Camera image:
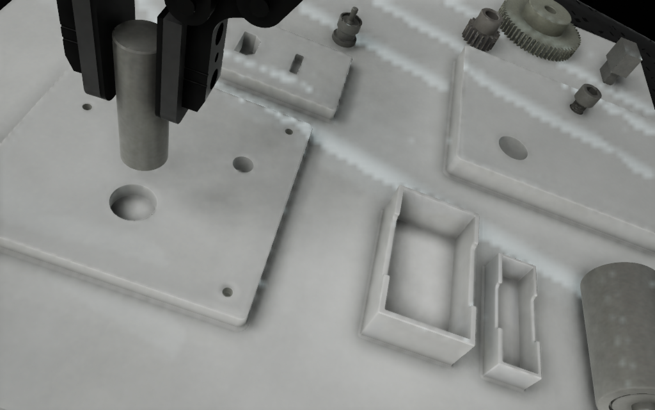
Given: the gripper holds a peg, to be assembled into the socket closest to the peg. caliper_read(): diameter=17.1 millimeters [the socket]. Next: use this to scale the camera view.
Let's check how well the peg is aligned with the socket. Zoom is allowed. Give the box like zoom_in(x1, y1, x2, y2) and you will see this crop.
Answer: zoom_in(0, 0, 250, 250)
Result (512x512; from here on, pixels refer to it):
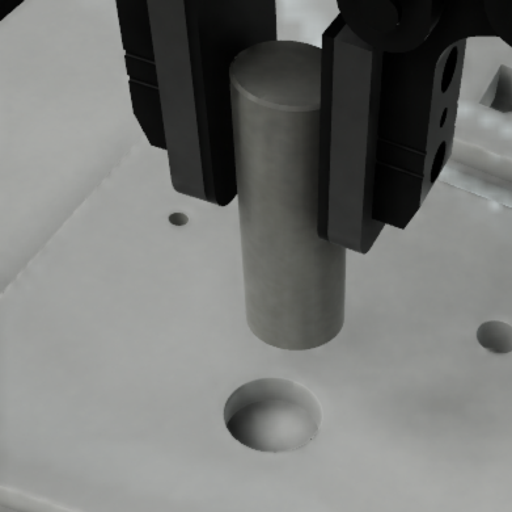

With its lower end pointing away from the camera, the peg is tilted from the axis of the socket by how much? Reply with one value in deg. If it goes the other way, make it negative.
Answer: -2

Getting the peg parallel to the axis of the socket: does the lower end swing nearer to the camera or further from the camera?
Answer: Further

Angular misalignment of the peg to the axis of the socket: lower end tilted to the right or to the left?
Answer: Right

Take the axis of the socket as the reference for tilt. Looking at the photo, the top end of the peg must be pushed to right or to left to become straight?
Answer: right

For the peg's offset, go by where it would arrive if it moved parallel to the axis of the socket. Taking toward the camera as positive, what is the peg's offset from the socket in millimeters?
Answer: -2 mm

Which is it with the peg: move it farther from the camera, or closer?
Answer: Move it closer to the camera, 2 mm.

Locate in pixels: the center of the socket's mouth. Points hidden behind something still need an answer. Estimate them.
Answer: [273, 413]

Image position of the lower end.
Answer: [295, 317]

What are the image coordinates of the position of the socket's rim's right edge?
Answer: [321, 415]

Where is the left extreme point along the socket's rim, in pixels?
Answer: [224, 411]

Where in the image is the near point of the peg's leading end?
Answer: [294, 352]

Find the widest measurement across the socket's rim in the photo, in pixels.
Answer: 97

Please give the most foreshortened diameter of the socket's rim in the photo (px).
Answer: 73

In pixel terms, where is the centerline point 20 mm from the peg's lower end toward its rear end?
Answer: [294, 230]

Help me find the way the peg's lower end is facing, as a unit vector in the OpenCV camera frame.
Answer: [-0.23, 0.62, 0.75]

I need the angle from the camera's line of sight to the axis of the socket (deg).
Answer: 37

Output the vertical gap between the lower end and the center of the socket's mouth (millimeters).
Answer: 25

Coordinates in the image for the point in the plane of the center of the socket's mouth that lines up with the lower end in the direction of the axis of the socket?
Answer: [290, 406]

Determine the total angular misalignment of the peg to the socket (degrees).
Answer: 4
